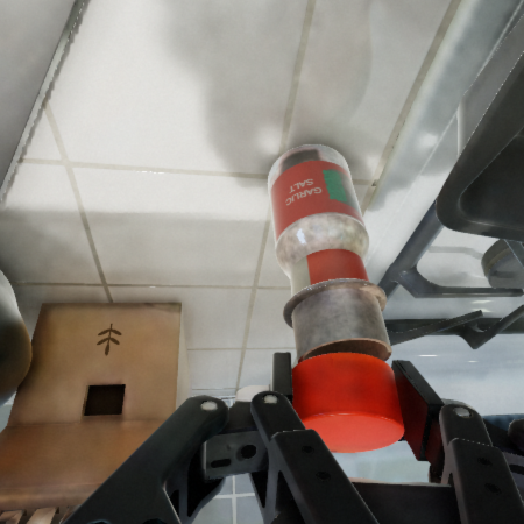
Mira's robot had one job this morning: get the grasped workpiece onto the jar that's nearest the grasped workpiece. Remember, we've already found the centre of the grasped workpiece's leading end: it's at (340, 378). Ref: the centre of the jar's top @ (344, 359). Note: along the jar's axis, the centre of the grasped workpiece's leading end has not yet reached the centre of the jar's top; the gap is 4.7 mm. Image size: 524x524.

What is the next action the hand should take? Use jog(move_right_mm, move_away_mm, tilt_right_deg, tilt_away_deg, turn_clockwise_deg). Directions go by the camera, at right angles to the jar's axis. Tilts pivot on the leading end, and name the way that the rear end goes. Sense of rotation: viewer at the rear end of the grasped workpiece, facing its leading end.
jog(3.1, -7.5, 5, 6, 0)
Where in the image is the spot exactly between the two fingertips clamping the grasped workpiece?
(337, 374)
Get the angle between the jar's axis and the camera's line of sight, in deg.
68
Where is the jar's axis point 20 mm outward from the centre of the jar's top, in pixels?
(354, 409)
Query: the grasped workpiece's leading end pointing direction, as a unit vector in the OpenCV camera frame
[0.04, -0.77, 0.64]
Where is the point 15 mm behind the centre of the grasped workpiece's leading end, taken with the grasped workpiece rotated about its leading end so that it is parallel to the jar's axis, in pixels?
(347, 414)
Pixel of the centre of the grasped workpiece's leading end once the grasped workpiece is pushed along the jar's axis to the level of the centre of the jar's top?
(338, 367)
